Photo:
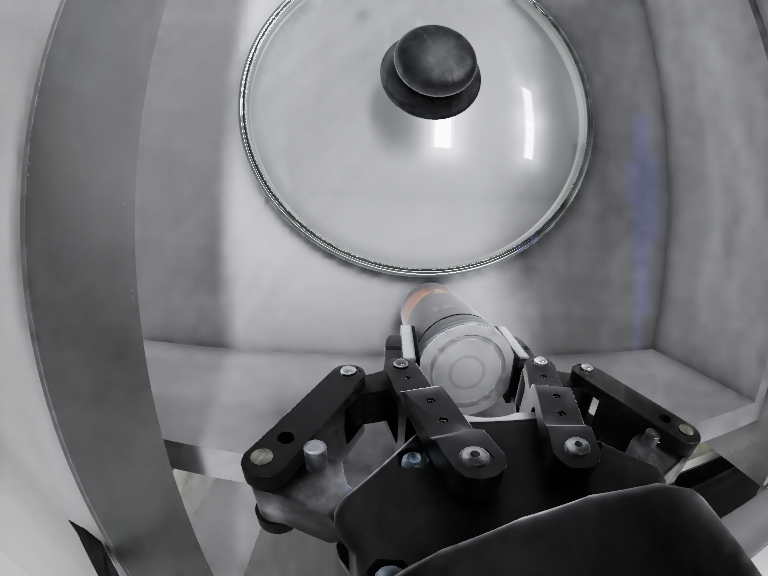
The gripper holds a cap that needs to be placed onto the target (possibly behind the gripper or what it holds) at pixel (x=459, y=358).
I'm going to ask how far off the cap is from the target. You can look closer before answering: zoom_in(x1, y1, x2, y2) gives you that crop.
zoom_in(370, 300, 550, 480)
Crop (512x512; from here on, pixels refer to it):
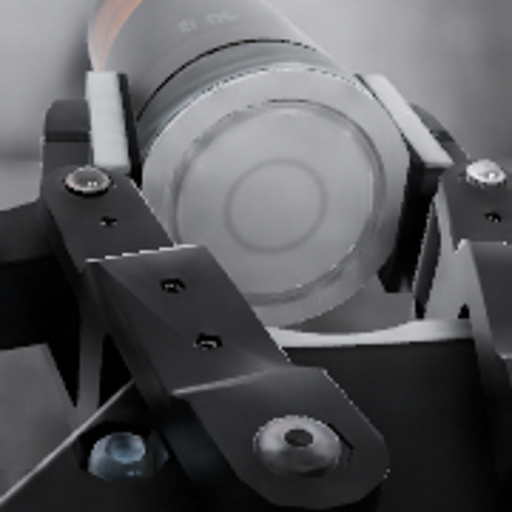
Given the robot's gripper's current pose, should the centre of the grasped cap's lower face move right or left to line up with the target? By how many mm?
Right, 0.3 mm
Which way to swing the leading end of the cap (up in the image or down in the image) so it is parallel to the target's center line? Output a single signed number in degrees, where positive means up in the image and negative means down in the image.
-3
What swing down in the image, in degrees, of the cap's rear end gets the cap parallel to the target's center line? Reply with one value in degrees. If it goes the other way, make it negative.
-3
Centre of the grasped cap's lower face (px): [257, 170]
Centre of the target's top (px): [255, 166]
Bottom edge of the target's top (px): [246, 284]
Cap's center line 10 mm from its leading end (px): [271, 198]
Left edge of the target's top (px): [123, 169]
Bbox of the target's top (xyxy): [126, 37, 379, 284]
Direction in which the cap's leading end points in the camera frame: [-0.01, -0.22, 0.98]
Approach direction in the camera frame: [-0.02, -0.17, 0.99]
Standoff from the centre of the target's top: 2.3 mm
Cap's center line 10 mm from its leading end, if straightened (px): [272, 195]
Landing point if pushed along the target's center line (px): [254, 164]
